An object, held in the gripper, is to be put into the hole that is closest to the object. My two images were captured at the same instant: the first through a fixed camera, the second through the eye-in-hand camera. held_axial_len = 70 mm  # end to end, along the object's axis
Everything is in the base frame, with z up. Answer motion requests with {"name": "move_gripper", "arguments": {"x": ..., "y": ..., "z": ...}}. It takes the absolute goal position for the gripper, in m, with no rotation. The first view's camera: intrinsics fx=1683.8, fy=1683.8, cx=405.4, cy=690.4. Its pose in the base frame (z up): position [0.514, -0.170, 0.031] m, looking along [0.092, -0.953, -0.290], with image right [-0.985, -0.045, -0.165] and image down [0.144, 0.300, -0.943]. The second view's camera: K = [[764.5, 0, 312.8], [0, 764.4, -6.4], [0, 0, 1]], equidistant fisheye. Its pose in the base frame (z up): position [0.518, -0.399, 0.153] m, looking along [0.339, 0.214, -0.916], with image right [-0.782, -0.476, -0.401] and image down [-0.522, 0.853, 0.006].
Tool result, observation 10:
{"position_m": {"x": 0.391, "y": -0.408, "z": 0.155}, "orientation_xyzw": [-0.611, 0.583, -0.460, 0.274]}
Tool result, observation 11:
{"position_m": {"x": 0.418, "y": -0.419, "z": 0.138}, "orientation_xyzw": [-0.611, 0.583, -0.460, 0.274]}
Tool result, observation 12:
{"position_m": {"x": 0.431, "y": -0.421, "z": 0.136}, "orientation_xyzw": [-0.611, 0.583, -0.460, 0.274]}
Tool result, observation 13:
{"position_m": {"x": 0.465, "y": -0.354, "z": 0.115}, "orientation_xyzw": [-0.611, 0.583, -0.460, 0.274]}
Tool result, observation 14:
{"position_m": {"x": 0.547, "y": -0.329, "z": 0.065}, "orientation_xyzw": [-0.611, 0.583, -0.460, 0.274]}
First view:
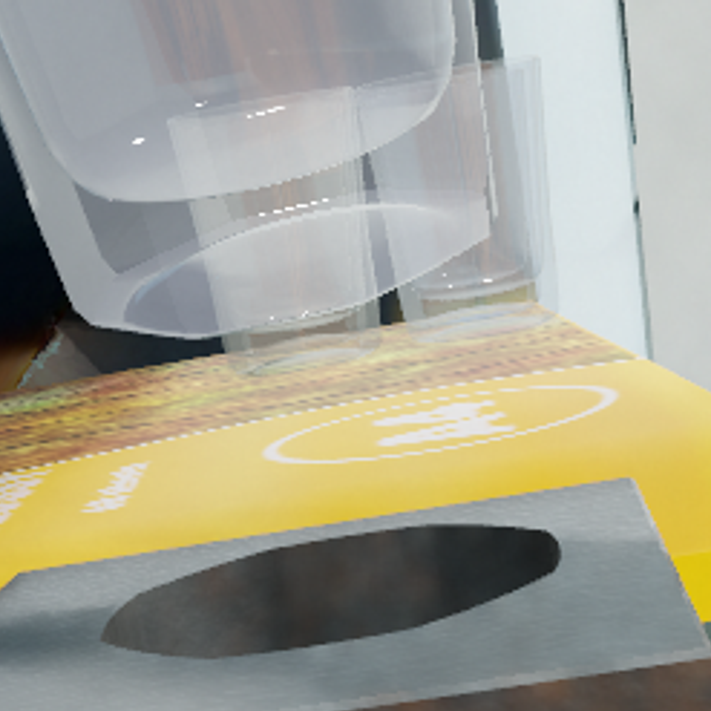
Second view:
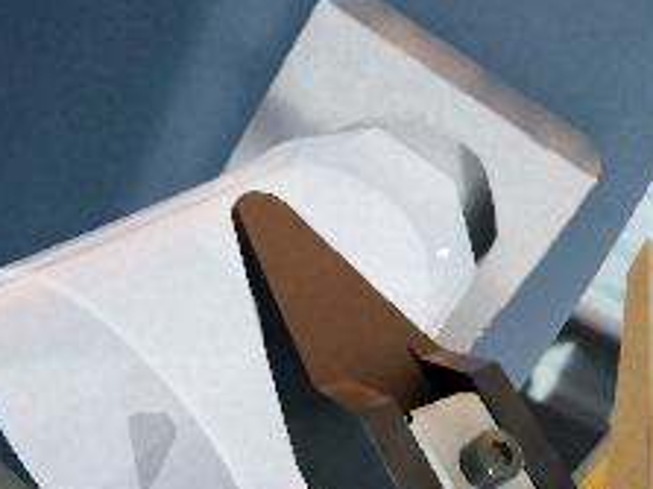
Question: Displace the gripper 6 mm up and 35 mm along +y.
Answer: {"name": "move_gripper", "arguments": {"x": 0.547, "y": -0.294, "z": 0.071}}
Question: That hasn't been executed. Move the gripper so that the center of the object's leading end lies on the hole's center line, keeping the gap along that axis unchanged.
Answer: {"name": "move_gripper", "arguments": {"x": 0.548, "y": -0.321, "z": 0.065}}
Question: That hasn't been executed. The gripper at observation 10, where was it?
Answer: {"x": 0.391, "y": -0.408, "z": 0.155}
